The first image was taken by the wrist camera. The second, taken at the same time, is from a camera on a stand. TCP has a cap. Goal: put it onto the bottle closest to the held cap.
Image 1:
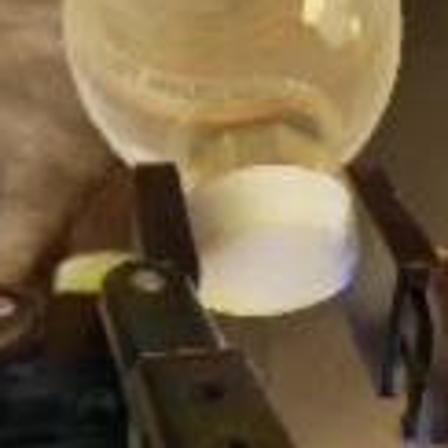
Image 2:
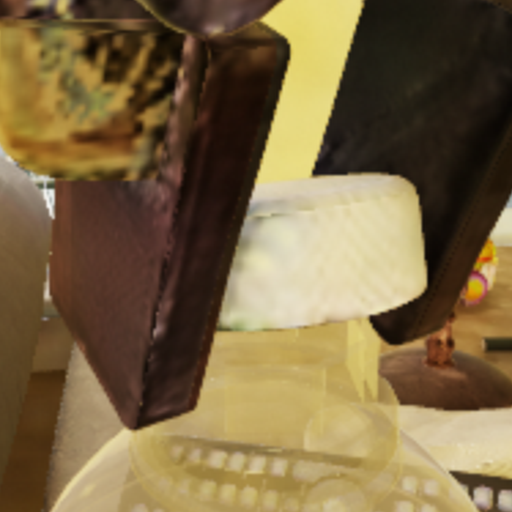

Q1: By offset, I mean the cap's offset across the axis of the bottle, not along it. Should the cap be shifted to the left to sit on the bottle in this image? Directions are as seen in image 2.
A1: Yes
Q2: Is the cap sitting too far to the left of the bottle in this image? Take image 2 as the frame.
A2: No
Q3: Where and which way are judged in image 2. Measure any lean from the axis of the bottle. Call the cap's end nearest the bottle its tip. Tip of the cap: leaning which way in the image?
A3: Right
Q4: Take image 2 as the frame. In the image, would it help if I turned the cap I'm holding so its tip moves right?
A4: No
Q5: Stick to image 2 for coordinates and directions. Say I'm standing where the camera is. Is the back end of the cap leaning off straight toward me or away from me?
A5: Away
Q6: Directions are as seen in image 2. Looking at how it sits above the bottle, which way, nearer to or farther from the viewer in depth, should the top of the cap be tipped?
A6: Toward the viewer
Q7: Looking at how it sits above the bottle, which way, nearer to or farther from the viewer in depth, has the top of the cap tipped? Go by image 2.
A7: Away from the viewer
